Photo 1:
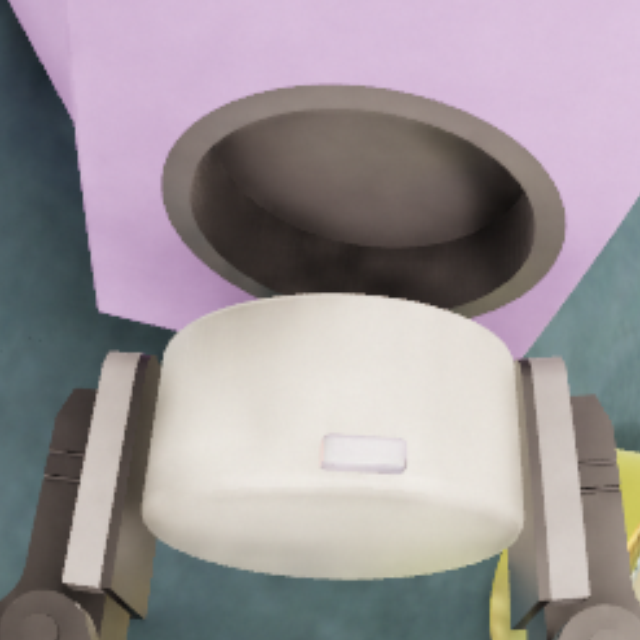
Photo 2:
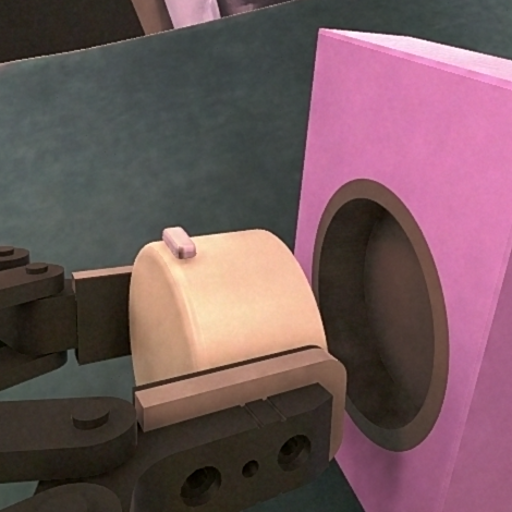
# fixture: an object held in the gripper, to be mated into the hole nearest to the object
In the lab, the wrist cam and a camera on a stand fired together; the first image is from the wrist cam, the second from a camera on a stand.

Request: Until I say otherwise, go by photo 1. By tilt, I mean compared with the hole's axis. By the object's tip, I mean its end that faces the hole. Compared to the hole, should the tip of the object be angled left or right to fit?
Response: Right.

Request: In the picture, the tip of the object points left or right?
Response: left

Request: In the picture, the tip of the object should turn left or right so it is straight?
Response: right

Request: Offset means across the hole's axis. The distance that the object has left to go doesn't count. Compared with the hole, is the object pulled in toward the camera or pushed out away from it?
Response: Pushed out

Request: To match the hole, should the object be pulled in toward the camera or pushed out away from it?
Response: Pulled in
